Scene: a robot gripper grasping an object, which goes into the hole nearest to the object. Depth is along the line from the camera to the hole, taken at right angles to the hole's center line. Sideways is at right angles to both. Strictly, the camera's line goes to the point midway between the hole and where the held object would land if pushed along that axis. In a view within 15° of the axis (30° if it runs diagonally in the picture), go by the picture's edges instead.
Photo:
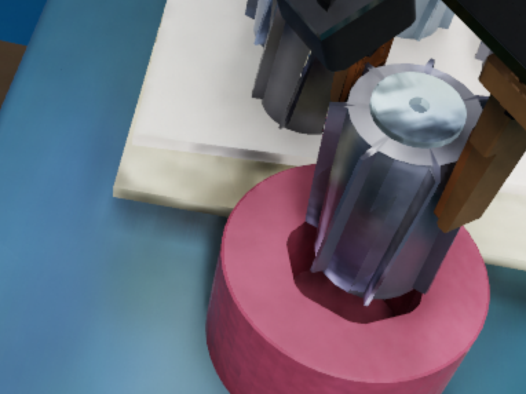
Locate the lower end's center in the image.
(371, 250)
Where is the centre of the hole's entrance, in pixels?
(358, 262)
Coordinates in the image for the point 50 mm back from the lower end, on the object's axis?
(403, 152)
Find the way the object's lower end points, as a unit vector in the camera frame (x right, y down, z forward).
[-0.12, 0.56, 0.82]
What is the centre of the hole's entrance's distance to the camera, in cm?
31.5 cm
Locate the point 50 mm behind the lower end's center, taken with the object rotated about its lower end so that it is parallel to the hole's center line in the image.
(414, 147)
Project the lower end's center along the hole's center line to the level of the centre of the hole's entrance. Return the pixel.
(369, 255)
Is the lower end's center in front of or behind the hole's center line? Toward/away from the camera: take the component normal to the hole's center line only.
Behind
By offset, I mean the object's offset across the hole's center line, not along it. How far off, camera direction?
4.9 mm too far from the camera.
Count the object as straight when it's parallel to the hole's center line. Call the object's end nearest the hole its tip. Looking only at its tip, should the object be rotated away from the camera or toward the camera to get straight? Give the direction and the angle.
Toward the camera, 4.2°
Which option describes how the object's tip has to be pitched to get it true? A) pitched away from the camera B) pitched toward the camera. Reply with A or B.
B
